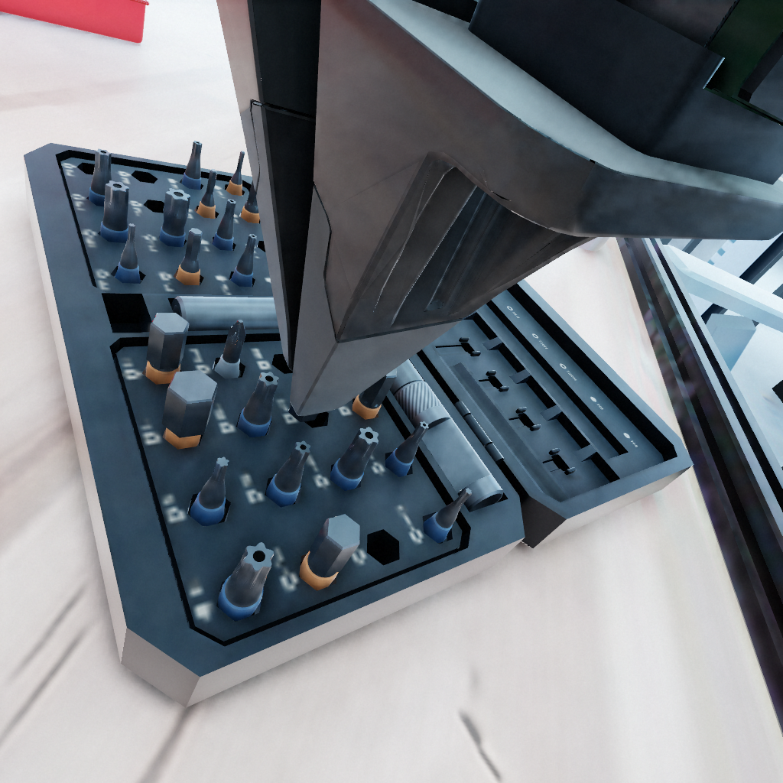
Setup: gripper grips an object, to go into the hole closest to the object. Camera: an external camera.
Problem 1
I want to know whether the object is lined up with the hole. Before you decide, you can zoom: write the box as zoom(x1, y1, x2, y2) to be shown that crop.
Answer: zoom(250, 370, 350, 470)
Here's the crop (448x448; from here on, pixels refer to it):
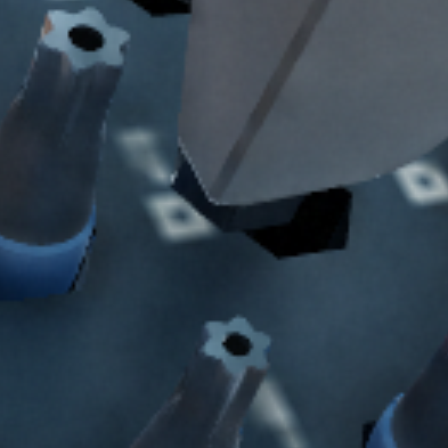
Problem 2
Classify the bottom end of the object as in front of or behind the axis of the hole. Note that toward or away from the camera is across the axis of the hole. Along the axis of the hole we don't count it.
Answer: in front
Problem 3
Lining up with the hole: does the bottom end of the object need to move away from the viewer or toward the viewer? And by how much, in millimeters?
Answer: 3.1 mm away
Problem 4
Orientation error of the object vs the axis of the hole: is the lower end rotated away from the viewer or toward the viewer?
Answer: away
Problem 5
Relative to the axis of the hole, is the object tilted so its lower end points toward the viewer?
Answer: no
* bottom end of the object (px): (231, 184)
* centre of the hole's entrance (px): (287, 204)
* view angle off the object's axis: 41 degrees
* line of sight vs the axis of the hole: 45 degrees
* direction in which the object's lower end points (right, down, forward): [-0.43, 0.60, 0.67]
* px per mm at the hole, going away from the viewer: 13.2
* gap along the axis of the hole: 2.8 mm
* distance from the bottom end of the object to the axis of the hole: 4.4 mm
